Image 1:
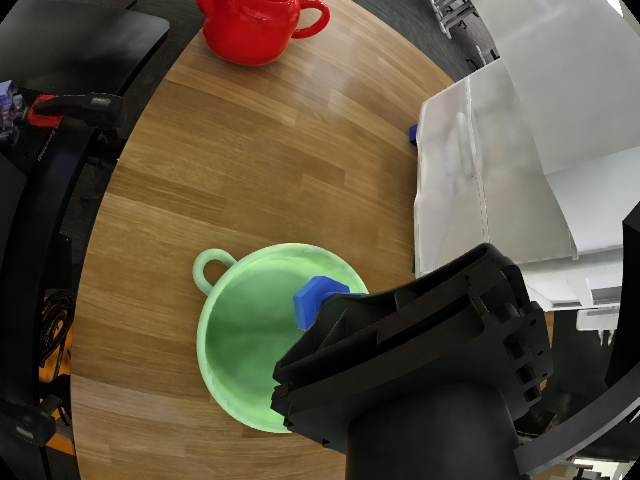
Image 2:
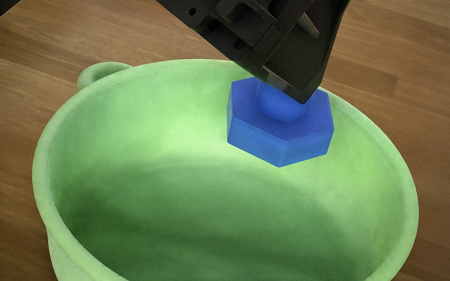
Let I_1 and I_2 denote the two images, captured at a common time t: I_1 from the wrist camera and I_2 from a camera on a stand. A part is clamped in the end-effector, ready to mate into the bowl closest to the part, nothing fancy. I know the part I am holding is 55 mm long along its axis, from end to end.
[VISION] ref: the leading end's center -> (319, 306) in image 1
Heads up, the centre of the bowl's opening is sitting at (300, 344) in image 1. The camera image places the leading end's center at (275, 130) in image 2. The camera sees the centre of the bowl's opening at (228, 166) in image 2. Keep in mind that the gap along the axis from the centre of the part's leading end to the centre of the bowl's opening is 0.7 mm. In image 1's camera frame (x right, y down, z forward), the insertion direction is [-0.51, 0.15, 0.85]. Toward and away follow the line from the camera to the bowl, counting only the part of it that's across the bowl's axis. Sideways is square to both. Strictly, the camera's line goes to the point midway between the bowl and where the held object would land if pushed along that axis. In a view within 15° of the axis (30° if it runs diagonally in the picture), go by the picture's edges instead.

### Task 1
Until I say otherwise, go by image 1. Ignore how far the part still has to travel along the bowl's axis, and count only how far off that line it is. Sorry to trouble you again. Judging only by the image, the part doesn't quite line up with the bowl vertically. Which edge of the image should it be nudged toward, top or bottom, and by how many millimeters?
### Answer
Bottom, 32.0 mm
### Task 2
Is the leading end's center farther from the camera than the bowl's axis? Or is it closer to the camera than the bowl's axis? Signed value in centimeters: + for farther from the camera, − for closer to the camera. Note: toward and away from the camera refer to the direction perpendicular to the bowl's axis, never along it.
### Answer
0.67
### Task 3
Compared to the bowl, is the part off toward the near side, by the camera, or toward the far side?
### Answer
Toward the far side, 6.7 mm.
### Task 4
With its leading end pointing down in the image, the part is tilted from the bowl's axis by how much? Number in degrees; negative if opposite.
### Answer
0
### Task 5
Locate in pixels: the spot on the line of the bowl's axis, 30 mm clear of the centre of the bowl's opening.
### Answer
(321, 352)
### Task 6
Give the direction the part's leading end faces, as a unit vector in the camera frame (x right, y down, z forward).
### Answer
[-0.52, 0.15, 0.84]
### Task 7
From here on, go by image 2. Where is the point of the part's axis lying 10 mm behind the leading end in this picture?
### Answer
(280, 112)
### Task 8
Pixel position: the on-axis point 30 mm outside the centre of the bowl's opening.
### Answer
(239, 107)
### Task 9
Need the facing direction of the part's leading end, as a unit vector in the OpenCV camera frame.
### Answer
[-0.15, 0.76, 0.63]
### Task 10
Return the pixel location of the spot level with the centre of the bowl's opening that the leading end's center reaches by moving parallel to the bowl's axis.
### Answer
(275, 132)
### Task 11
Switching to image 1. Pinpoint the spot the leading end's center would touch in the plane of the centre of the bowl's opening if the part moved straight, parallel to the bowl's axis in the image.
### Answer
(318, 306)
